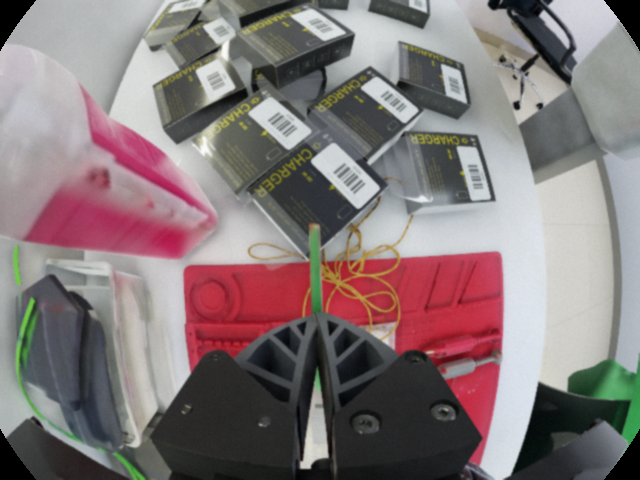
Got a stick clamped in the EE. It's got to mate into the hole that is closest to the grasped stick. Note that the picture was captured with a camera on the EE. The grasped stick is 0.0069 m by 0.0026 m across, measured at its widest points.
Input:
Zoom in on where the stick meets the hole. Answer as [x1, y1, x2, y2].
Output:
[280, 330, 380, 430]
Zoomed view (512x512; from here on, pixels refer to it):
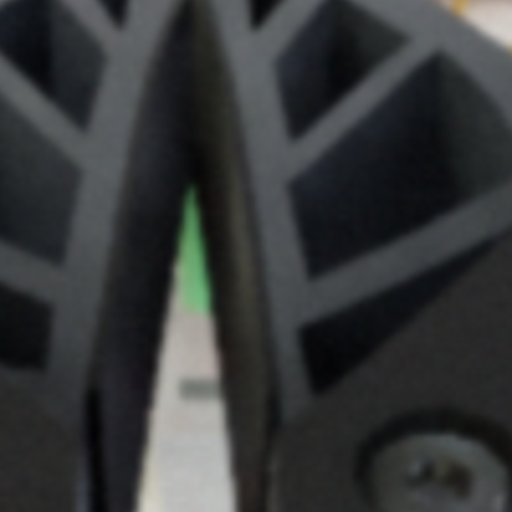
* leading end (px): [205, 310]
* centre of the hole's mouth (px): [208, 389]
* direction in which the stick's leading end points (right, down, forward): [0.02, 0.86, 0.50]
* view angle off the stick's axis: 26 deg
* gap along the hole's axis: 6.8 mm
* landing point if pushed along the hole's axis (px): [206, 335]
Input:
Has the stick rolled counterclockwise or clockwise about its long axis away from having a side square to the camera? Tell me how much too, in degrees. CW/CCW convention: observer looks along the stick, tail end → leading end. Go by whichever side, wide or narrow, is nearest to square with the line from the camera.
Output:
Can't tell exactly from this view: somewhere between 38 deg clockwise and 10 deg clockwise. I'd look again from closer, or from another side.
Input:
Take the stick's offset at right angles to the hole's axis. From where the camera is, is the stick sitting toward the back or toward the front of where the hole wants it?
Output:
back
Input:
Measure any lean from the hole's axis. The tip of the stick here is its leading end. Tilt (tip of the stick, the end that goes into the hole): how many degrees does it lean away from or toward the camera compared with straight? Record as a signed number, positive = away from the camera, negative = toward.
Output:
5°
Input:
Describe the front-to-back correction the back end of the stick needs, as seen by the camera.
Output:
Leaning away from the camera
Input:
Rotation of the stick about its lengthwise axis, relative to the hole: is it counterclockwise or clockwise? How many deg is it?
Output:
Can't tell exactly from this view: somewhere between 23 deg clockwise and 5 deg counterclockwise. A closer look or another angle would help.
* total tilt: 5 deg
